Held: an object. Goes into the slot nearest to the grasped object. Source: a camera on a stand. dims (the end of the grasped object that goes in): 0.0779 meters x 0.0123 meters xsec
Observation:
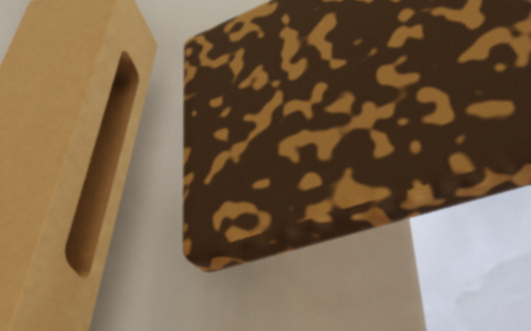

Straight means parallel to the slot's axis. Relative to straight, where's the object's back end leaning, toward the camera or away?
It's leaning toward the camera.
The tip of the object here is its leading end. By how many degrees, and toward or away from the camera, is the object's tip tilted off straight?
4 degrees, away from the camera.
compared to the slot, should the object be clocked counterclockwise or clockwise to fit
clockwise
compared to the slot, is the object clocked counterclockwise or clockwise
counterclockwise
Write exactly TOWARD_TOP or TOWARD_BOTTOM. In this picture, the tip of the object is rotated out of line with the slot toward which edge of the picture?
TOWARD_BOTTOM
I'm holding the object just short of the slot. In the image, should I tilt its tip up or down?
Up
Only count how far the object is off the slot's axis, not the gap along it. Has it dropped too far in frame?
Yes
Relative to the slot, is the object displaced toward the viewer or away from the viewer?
Toward the viewer
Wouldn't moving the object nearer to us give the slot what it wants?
No
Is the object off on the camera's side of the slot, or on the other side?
the camera's side
